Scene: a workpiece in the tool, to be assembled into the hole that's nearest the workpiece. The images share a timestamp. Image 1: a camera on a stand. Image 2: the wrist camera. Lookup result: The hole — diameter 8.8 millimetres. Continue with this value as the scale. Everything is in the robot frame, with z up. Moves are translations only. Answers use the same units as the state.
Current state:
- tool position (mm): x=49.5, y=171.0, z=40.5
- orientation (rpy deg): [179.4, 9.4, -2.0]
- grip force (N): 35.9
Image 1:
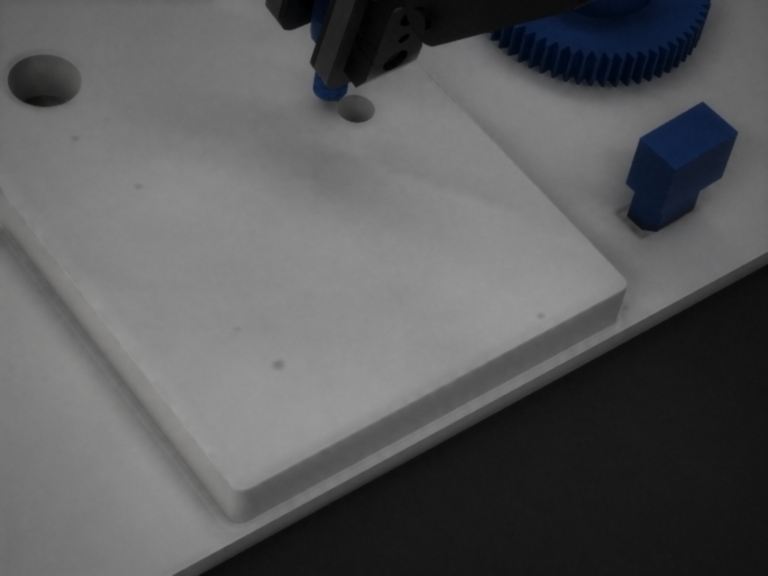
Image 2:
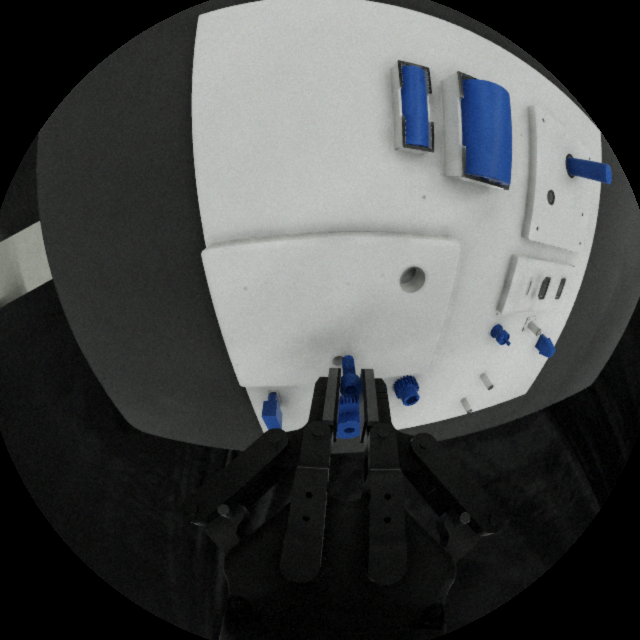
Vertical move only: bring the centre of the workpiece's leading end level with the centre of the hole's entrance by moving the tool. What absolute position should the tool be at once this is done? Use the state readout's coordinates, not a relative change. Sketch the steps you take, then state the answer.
Now at x=49.5, y=171.0, z=40.5
Move by x=0.0, y=0.0, z=-3.8
x: 49.5 + 0.0 = 49.5
y: 171.0 + 0.0 = 171.0
z: 40.5 - 3.8 = 36.7
=> x=49.5, y=171.0, z=36.7

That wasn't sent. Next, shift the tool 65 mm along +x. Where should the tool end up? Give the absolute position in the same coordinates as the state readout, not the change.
x=114.5, y=171.0, z=40.5
